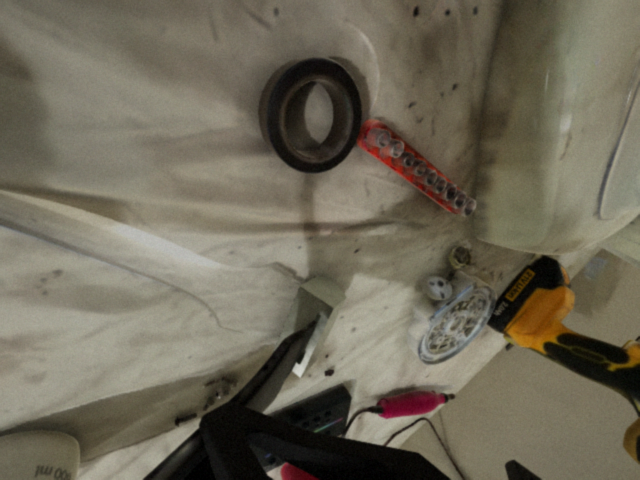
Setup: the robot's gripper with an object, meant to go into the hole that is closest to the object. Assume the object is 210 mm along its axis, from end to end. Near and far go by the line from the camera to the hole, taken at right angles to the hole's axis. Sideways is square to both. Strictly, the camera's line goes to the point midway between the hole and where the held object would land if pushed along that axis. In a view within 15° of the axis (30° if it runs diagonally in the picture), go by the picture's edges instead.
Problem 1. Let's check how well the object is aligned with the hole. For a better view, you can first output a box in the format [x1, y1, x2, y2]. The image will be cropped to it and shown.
[60, 210, 330, 480]
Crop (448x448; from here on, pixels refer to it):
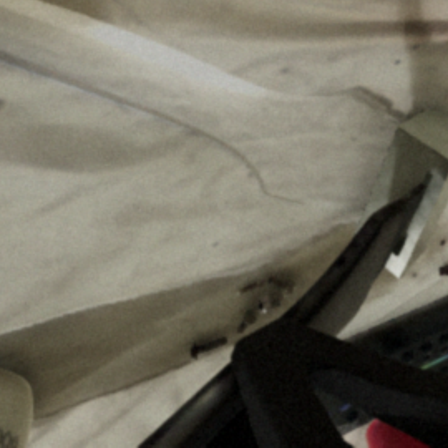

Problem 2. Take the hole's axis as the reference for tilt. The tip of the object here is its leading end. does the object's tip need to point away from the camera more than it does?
no

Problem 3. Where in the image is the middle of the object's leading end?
(403, 225)

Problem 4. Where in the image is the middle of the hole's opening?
(411, 215)

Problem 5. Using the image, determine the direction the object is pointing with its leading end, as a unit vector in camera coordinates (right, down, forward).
[0.33, -0.02, 0.94]

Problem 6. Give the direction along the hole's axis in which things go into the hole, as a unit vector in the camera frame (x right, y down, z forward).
[0.46, -0.15, 0.88]

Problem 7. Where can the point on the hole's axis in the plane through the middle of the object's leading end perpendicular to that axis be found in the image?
(402, 224)

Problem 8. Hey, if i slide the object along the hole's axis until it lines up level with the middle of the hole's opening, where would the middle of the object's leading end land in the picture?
(413, 216)

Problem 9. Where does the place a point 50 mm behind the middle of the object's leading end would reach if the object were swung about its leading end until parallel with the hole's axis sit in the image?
(322, 302)
